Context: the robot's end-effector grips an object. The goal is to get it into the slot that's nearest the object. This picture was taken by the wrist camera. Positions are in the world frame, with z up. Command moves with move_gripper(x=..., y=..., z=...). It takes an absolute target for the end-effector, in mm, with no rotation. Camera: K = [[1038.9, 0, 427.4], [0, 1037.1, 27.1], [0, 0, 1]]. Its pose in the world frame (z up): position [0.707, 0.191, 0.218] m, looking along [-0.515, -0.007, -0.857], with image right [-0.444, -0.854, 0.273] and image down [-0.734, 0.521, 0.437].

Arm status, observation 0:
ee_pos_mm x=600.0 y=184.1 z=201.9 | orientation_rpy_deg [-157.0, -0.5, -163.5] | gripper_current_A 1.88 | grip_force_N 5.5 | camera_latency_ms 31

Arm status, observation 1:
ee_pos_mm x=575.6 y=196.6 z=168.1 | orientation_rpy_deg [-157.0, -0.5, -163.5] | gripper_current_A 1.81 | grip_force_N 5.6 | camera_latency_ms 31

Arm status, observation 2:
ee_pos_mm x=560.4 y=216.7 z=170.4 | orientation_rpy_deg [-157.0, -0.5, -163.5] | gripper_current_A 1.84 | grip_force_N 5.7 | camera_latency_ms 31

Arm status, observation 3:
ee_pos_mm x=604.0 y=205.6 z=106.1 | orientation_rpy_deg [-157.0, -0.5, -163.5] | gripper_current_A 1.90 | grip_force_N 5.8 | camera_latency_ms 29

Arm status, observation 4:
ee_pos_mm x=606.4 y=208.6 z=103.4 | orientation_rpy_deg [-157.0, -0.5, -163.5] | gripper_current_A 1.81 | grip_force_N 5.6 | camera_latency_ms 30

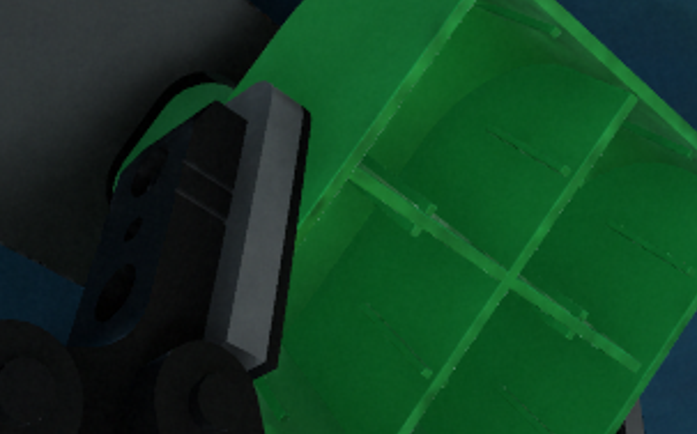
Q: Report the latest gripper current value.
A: 1.81 A
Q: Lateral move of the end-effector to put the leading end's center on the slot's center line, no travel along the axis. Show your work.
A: Now at x=606.4 y=208.6 z=103.4
Move by x=0.0 y=0.1 z=0.0
x: 606.4 + 0.0 = 606.4
y: 208.6 + 0.1 = 208.7
z: 103.4 + 0.0 = 103.4
Final answer: move_gripper(x=606.4, y=208.7, z=103.4)
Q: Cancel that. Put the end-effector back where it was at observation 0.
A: move_gripper(x=600.0, y=184.1, z=201.9)
